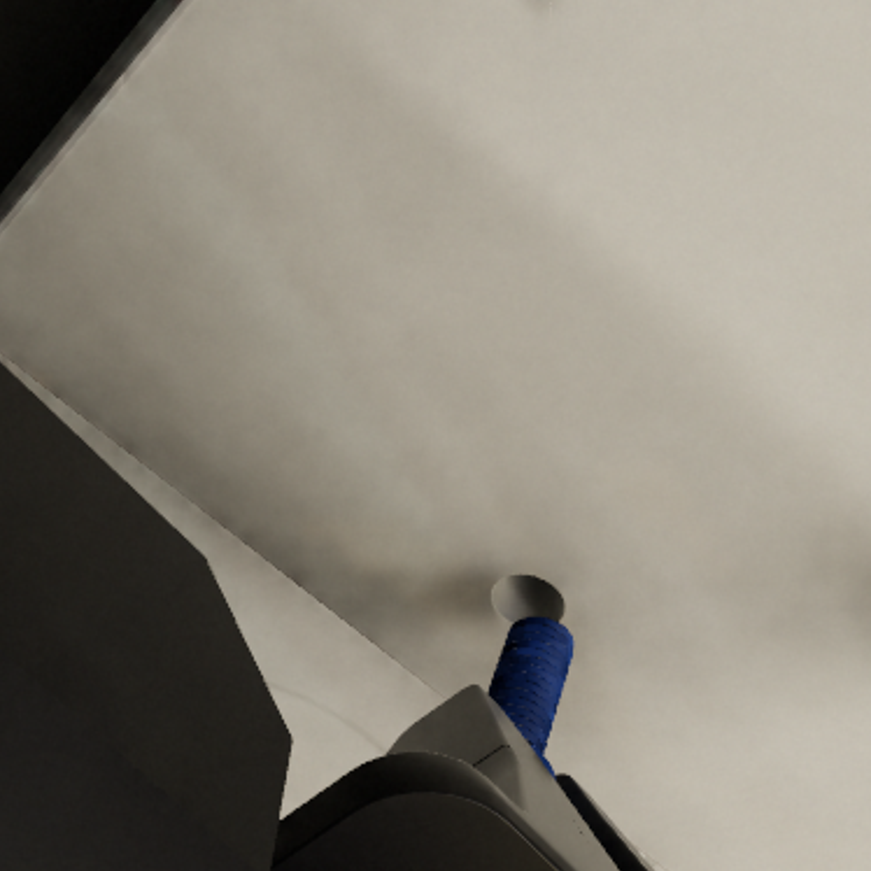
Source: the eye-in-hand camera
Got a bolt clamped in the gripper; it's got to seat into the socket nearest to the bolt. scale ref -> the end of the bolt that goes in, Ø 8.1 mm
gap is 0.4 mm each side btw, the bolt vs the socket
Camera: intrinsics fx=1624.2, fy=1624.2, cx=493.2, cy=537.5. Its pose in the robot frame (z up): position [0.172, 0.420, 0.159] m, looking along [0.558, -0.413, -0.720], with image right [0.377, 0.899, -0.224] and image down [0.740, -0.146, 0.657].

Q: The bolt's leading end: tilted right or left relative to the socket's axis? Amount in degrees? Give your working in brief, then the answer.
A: Leading end at (541, 640)
10 mm back along its center line: (522, 701)
If it were straight, that would be at (523, 702)
The difference has a component of 1.6 px left
At about 8.8 px/mm, that's 1.6 / 8.8 = 0.2 mm
Its tail end leans asin(0.2 / 10) = 1° that way, so its leading end points right
Final answer: 1° right
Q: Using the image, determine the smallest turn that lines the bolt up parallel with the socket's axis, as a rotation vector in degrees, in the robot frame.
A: [-1, 1, 0]
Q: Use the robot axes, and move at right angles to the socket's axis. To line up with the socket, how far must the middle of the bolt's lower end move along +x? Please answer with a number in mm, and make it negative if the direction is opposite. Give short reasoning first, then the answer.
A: Move right ≈ -2.9 mm, along [0.55, 0.84, 0.00]
Move farther from the camera ≈ 2.5 mm, along [0.84, -0.55, 0.00]
x: -2.9 × 0.55 + 2.5 × 0.84 = 0.5 mm
Final answer: +0.5
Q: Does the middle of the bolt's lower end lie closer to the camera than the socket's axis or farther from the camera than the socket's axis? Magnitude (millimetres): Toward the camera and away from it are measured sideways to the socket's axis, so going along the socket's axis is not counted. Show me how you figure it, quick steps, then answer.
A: Leading end at (541, 640), socket at (527, 602)
Gap along the axis ≈ 7.8 mm
Pushed straight in, it lands at (554, 595)
Its miss has a component of 14.4 px closer to the camera
Scale that way ≈ 5.73 px/mm
Offset = 14.4 / 5.73 = 2.5 mm
Final answer: 2.5 mm closer
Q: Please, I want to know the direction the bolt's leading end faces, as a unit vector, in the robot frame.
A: [0.02, 0.01, -1.00]
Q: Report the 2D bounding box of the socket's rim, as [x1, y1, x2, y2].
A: [492, 575, 563, 628]
